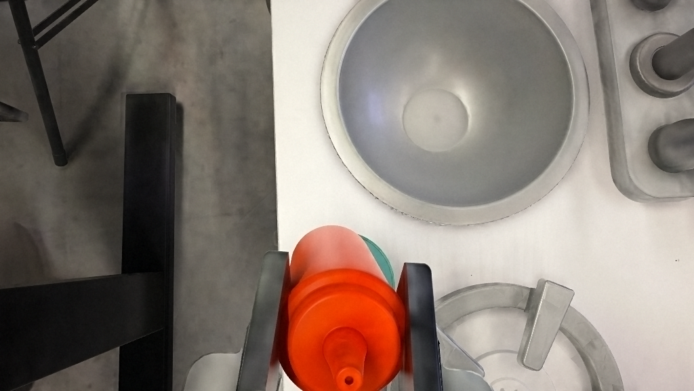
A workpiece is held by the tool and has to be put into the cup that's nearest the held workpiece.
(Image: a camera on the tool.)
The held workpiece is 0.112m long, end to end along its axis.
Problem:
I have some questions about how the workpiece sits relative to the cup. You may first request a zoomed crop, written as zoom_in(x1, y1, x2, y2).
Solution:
zoom_in(220, 110, 490, 380)
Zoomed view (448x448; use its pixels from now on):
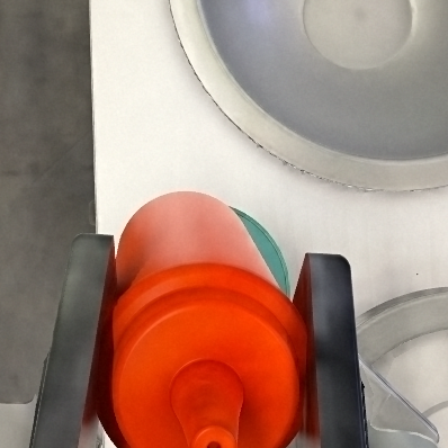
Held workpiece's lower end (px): (184, 257)
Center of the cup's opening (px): (199, 291)
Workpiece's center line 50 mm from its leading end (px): (193, 311)
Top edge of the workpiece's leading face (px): (185, 190)
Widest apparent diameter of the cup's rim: 176 px
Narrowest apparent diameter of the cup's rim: 171 px
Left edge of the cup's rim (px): (113, 292)
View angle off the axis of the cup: 3 deg
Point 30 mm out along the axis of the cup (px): (199, 299)
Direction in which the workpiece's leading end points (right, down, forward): [-0.07, -0.07, 1.00]
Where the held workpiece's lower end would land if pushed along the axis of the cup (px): (185, 256)

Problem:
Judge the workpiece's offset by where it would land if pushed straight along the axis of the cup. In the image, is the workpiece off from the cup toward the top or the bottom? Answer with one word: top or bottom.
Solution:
top

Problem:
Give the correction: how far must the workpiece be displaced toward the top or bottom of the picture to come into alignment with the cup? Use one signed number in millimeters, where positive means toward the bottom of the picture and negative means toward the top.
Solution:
+9.4 mm

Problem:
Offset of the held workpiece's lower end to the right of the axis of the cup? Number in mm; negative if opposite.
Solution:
-3.9

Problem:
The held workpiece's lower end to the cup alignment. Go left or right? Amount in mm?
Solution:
Right, 3.9 mm

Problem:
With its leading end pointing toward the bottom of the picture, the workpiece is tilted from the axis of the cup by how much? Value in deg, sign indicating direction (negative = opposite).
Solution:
-11

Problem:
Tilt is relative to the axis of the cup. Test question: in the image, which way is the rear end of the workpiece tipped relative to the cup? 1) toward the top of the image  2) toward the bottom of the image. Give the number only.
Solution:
2

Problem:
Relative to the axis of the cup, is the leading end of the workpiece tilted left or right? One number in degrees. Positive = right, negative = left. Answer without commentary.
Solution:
-3

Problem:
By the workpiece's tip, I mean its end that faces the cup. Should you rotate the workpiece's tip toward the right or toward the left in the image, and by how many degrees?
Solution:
Toward the right, 3°
